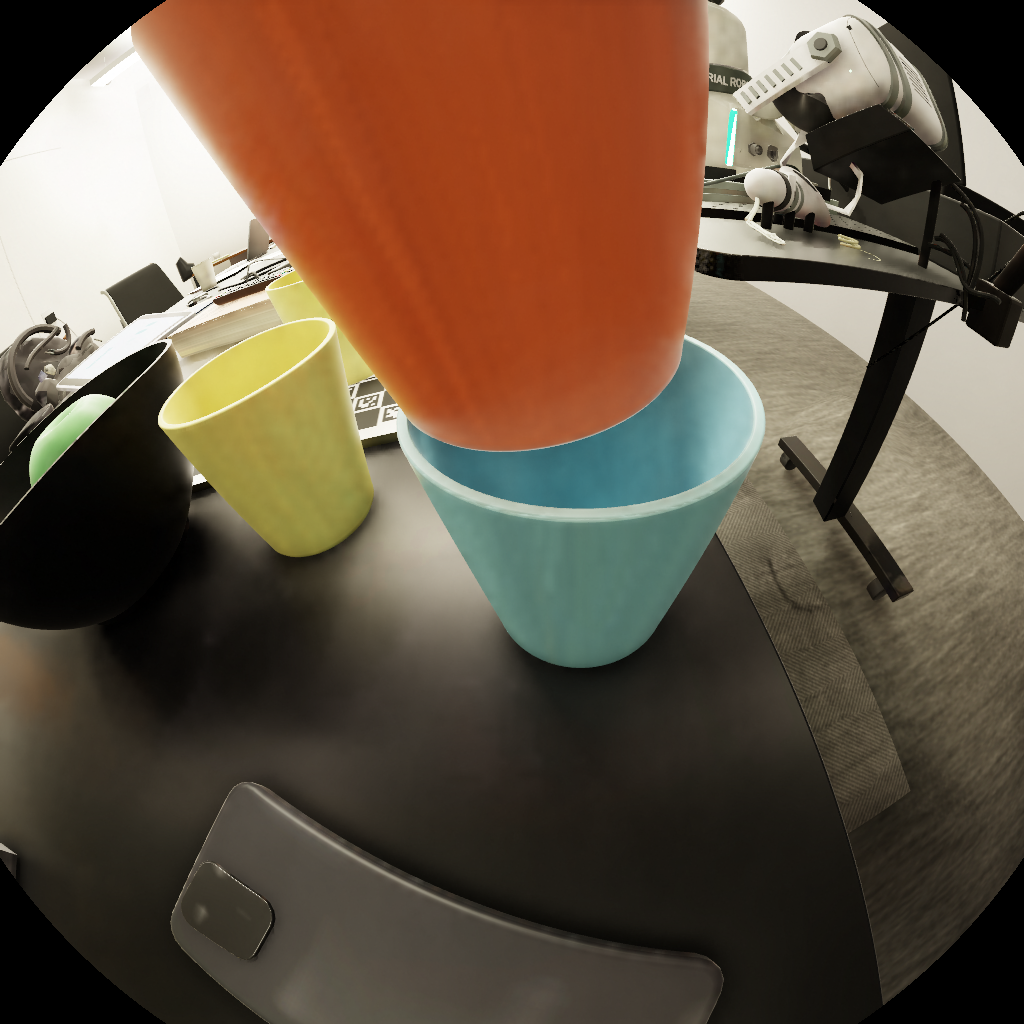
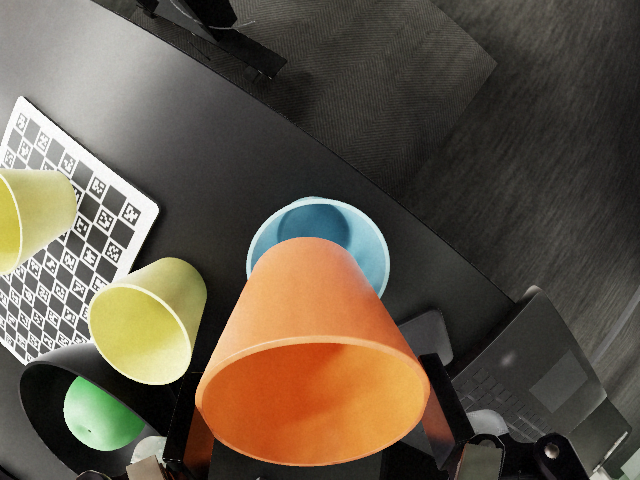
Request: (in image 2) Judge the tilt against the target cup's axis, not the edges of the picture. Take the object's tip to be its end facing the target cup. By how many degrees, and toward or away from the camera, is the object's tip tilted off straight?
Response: 10.1 degrees, toward the camera.

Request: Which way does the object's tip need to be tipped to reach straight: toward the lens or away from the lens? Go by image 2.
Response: Away from the lens, by 10.1°.

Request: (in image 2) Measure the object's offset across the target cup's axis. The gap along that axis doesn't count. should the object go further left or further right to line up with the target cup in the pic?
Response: further right

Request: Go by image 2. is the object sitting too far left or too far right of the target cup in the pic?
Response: too far left

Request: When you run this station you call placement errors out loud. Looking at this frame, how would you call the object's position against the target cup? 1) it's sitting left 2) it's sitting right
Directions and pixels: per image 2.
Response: 1

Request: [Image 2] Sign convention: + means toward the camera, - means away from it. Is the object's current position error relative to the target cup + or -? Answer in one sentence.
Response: The error is -.
